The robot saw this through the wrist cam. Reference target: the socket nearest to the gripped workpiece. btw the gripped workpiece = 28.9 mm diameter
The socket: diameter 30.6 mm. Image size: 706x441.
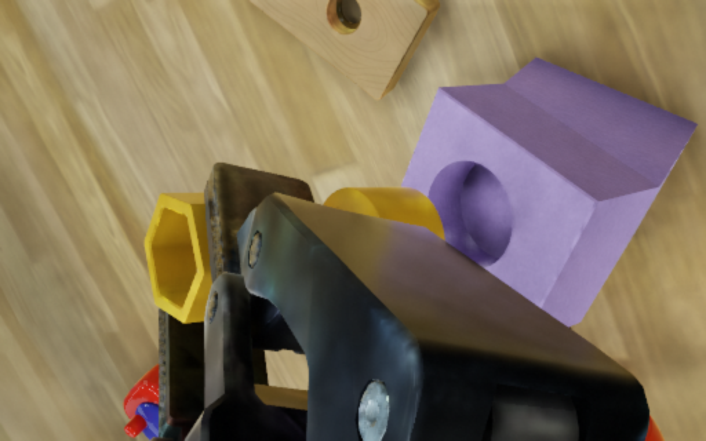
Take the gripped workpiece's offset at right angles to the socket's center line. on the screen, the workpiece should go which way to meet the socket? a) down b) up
b
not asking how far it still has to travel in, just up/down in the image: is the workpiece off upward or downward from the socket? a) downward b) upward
a
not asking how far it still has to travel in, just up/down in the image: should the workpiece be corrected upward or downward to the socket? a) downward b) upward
b
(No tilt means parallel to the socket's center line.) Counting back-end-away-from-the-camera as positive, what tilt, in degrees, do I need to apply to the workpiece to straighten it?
-2 degrees
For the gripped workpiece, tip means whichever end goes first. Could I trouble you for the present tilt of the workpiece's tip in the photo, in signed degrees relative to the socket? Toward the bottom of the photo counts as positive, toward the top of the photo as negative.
+7°
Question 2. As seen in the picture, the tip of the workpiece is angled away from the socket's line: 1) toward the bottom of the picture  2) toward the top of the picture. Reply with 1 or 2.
1
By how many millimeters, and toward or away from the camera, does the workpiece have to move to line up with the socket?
2.4 mm toward the camera.
